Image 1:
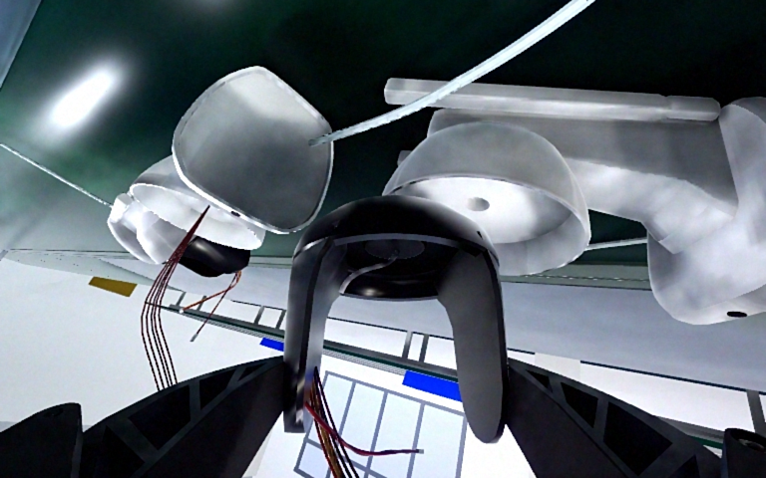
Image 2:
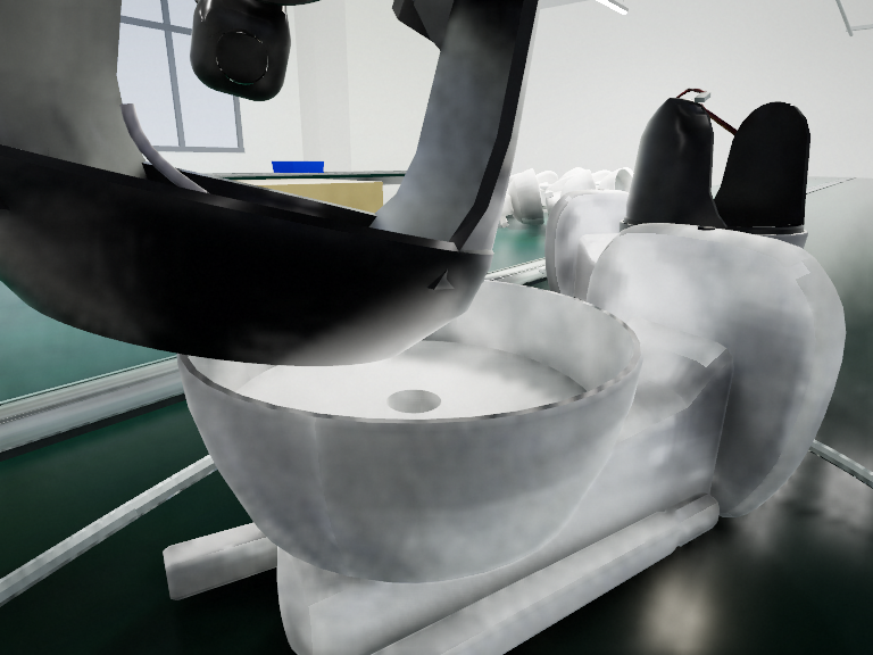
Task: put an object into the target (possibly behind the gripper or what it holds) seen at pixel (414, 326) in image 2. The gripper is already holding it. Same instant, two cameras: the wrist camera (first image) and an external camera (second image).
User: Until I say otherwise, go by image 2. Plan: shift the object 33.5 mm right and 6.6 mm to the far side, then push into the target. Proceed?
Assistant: Not yet. Swing the object's tail end 13 degrees left and 3 degrees to the near side, pivoting on its leading end. Then make that move, and push it straight in.
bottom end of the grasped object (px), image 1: x=394, y=234
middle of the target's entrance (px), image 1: x=471, y=236
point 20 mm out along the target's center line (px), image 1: x=464, y=276
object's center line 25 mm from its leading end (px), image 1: x=394, y=286
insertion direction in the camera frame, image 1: [0.26, -0.87, 0.42]
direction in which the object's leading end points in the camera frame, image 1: [0.02, -0.90, 0.43]
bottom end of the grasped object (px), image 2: x=237, y=305
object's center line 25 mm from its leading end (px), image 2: x=259, y=165
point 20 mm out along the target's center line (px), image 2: x=413, y=229
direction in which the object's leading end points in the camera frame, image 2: [-0.22, 0.95, 0.20]
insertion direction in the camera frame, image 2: [0.00, 0.96, 0.29]
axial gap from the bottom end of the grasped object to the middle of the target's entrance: 7.8 mm
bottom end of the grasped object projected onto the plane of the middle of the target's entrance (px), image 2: x=241, y=345
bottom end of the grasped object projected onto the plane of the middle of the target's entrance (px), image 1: x=398, y=220

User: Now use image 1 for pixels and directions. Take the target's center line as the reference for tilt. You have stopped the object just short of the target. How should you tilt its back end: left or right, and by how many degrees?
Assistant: Left, 14°

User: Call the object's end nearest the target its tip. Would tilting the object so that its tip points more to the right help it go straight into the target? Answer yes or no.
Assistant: yes
